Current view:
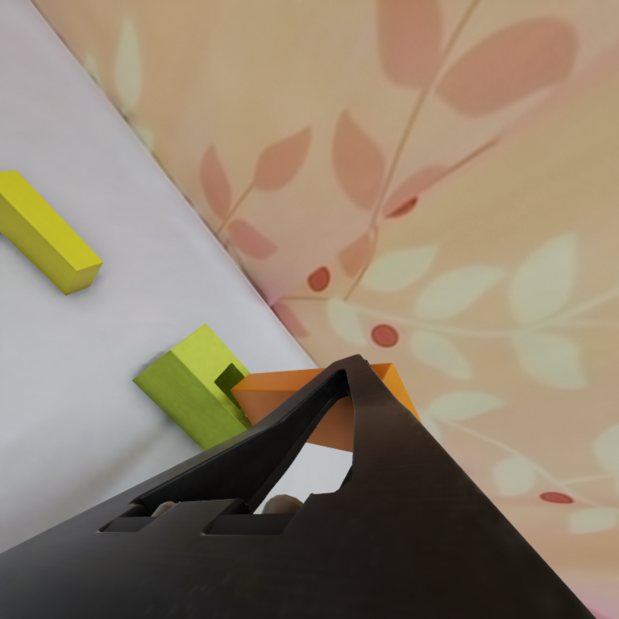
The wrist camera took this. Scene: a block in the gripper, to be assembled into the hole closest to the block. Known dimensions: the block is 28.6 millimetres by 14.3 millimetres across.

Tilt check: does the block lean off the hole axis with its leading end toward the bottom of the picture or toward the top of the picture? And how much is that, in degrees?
up, 12°

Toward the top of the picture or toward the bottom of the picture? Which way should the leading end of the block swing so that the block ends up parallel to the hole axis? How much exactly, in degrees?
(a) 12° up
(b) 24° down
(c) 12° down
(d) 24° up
c

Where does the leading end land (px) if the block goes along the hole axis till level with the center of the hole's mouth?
(247, 404)

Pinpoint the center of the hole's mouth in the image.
(241, 391)

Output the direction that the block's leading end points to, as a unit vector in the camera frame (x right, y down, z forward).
[-0.69, 0.22, 0.69]

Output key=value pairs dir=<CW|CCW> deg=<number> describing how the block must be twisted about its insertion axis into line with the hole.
dir=CCW deg=7

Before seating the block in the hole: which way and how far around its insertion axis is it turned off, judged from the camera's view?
clockwise 7°

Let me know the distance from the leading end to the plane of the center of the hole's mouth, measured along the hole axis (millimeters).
4.9 mm

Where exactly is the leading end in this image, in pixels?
(252, 402)

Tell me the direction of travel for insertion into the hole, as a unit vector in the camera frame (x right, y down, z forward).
[-0.73, 0.43, 0.54]

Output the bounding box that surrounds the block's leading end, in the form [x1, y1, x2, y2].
[229, 373, 273, 432]

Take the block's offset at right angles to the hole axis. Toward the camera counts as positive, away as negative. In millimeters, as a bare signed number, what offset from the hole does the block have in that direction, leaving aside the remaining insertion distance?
-1.5

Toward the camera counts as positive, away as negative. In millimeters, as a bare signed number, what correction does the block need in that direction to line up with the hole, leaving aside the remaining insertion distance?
1.5

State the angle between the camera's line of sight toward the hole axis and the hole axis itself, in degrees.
36°

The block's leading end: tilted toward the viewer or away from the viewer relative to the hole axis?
away

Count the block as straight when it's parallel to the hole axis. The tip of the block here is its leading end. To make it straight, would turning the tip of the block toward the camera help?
Yes

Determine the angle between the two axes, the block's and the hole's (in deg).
15°
